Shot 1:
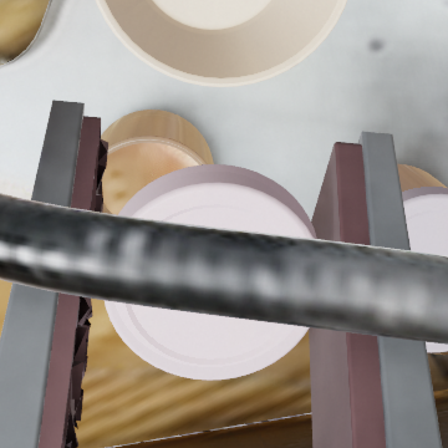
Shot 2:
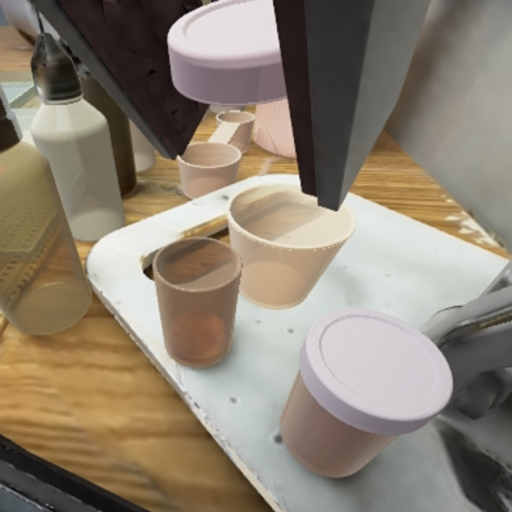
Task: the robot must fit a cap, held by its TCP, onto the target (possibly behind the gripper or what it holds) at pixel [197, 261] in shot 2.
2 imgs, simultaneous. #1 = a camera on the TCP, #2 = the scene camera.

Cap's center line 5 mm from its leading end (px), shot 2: (251, 24)
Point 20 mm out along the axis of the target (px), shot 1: (145, 246)
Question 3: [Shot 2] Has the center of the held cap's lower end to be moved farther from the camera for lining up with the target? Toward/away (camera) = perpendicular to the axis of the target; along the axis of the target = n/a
Yes
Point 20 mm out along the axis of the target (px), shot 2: (197, 178)
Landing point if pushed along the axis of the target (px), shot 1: (200, 191)
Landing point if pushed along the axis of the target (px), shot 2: (230, 265)
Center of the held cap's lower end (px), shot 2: (250, 67)
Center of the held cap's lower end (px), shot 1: (211, 262)
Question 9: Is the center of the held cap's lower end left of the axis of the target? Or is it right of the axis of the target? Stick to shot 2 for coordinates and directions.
Right
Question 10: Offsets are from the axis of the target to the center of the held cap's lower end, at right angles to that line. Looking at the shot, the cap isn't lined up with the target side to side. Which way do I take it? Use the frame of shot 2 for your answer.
Left
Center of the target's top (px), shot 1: (147, 210)
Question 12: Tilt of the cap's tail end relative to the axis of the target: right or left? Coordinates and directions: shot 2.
Left
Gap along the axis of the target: 37.5 mm
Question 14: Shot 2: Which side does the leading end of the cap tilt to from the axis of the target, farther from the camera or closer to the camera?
Farther
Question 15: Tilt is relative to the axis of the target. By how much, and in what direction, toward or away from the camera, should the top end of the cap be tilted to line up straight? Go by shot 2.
10° away from the camera
